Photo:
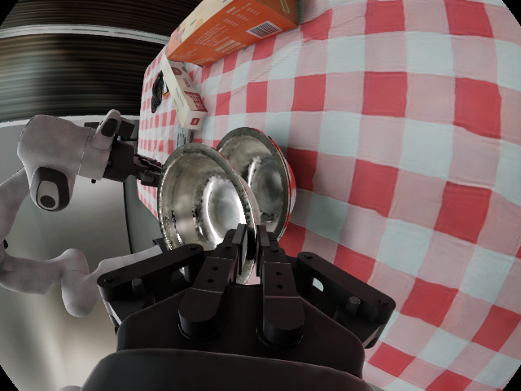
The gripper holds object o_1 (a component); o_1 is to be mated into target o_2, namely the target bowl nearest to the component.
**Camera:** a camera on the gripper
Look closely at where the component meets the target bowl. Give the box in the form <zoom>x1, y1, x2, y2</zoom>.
<zoom>110, 120, 360, 370</zoom>
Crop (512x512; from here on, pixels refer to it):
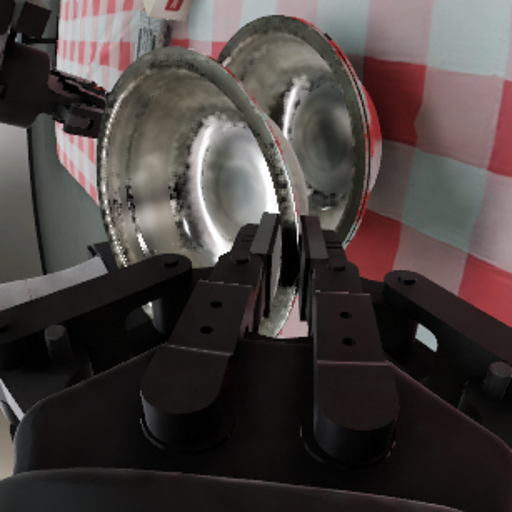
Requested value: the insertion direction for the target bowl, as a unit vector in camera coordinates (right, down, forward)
[0.74, -0.10, 0.67]
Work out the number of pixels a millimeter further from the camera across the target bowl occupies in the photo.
1.2
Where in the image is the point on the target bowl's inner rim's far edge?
(209, 157)
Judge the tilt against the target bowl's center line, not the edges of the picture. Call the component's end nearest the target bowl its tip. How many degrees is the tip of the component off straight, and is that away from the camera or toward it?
11°, away from the camera
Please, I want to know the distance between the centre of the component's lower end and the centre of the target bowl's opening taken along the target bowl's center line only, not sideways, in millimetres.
19.0 mm
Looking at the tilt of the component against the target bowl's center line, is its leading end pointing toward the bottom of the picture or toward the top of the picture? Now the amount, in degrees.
up, 3 degrees
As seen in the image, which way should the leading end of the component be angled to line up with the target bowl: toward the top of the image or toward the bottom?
bottom
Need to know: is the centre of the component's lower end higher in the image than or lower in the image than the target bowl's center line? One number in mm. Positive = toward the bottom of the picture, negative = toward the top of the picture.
20.9
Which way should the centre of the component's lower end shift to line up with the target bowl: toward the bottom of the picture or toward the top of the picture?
up
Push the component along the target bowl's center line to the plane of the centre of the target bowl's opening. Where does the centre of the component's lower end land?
(274, 186)
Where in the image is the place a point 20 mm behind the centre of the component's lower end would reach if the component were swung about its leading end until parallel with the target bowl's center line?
(207, 197)
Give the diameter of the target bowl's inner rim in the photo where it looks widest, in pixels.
233 px
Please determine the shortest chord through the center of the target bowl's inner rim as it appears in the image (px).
145 px
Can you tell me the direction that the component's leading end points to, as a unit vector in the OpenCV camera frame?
[0.58, -0.13, 0.80]
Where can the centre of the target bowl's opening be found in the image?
(266, 145)
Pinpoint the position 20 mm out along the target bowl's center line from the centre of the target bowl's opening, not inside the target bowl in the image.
(233, 149)
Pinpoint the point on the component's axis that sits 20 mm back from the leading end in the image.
(212, 200)
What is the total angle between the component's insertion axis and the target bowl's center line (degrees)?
12 degrees
